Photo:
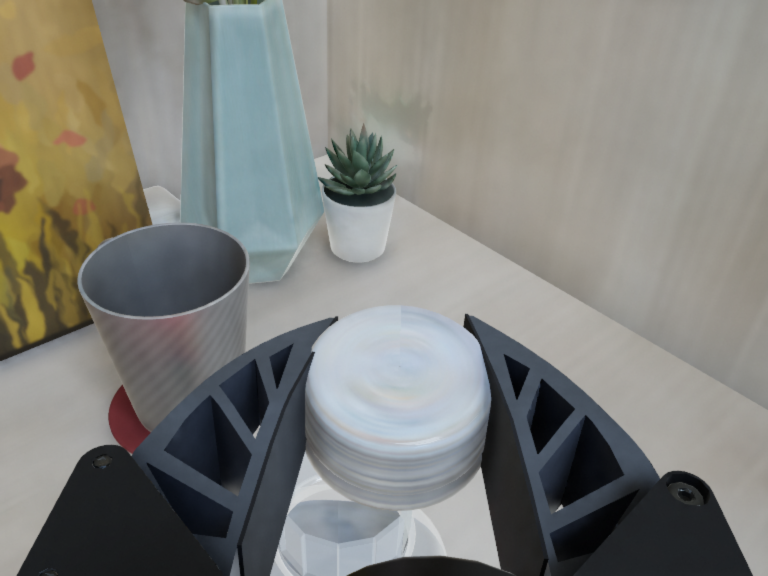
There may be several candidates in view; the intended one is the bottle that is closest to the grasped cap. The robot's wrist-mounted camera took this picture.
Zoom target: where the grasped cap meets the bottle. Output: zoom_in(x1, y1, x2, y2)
zoom_in(190, 206, 560, 576)
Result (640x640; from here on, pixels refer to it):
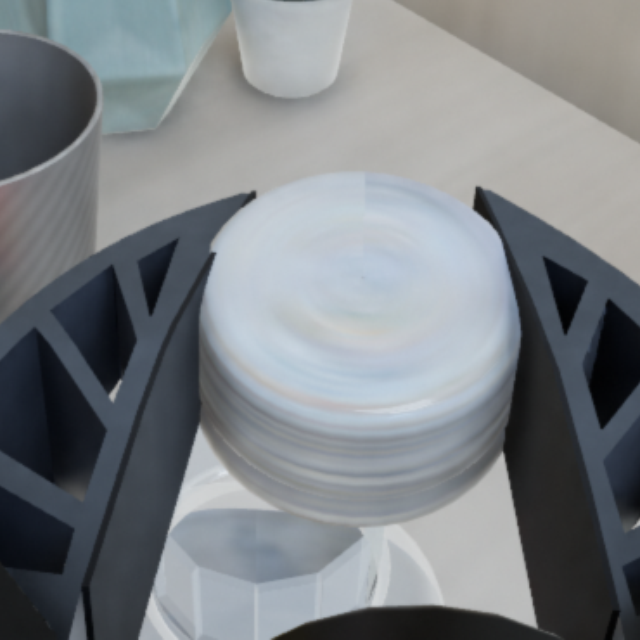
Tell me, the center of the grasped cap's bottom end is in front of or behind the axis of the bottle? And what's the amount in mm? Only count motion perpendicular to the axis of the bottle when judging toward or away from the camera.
In front, 4.6 mm
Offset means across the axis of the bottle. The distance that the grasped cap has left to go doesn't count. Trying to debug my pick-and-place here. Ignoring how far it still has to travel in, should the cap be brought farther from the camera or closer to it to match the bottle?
Farther
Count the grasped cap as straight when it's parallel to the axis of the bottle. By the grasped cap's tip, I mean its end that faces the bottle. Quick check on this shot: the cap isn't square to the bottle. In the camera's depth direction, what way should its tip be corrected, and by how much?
Toward the camera, 5°
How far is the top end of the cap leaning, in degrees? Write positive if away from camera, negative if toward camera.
-5°
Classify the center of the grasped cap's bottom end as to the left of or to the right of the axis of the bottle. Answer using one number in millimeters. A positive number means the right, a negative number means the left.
11.5
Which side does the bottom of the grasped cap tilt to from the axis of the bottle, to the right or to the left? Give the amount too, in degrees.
0 degrees
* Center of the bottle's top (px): x=266, y=483
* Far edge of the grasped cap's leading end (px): x=355, y=266
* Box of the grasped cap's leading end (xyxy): [194, 266, 514, 530]
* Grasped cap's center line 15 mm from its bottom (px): x=360, y=309
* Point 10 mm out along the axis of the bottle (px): x=266, y=438
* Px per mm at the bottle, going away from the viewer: 5.8
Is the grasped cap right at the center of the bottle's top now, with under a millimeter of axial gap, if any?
No
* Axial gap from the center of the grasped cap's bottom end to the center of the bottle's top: 27.0 mm
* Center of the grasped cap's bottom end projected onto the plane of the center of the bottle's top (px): x=345, y=512
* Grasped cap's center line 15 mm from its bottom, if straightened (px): x=360, y=302
